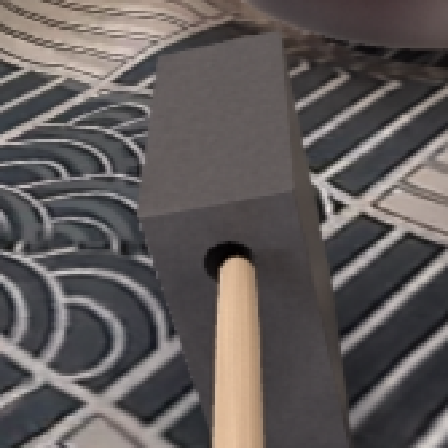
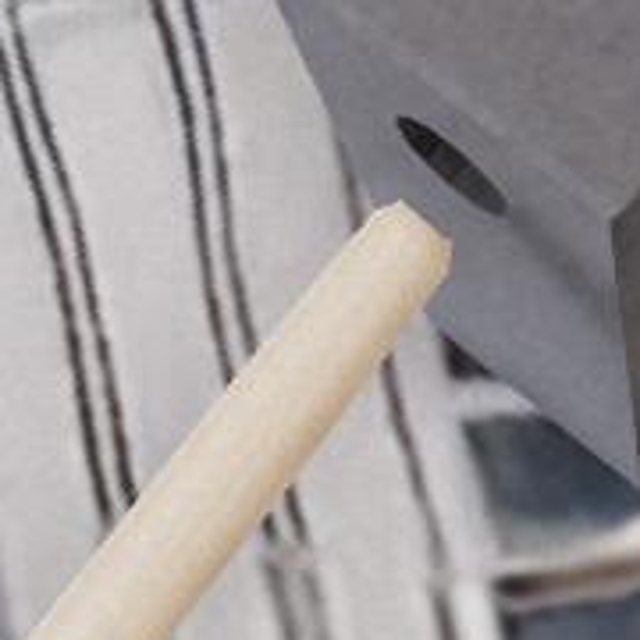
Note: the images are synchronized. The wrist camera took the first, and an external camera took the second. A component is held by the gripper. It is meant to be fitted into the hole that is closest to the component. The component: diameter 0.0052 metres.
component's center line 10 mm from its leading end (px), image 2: [281, 407]
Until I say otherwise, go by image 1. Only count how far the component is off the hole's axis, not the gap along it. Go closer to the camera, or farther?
Farther.
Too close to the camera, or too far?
Too close.
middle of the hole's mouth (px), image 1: [229, 263]
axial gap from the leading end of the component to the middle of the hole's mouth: 2.9 mm
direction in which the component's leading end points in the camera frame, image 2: [0.62, -0.74, -0.28]
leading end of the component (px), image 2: [426, 222]
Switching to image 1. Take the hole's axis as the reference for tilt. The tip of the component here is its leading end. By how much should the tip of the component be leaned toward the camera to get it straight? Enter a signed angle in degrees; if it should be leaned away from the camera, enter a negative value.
-12°
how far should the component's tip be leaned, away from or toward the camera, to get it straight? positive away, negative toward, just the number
+12°
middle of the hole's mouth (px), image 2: [453, 167]
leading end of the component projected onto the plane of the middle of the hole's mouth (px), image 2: [470, 169]
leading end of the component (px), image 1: [237, 264]
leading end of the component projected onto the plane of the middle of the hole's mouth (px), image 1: [237, 249]
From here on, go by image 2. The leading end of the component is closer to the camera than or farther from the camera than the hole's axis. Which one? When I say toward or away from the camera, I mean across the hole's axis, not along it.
closer
